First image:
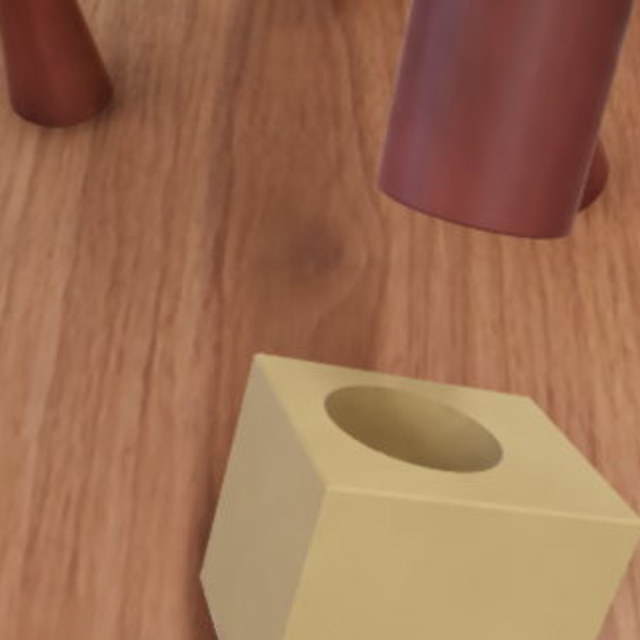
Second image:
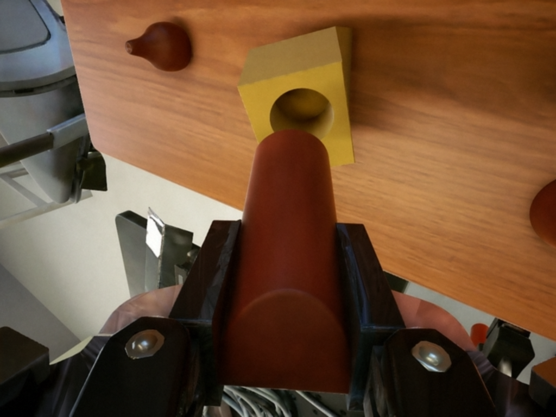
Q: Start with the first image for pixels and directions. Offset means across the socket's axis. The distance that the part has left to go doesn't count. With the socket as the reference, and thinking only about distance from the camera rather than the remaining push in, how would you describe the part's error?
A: Closer to the camera than the target
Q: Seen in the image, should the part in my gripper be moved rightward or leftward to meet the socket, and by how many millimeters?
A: Rightward, 1.4 mm
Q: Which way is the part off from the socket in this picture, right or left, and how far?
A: Left, 1.4 mm
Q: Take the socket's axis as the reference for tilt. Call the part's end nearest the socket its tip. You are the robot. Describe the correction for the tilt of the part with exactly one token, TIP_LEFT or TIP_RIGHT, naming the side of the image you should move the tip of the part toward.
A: TIP_LEFT
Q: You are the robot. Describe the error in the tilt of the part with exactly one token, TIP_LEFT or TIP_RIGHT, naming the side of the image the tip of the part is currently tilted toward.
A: TIP_RIGHT
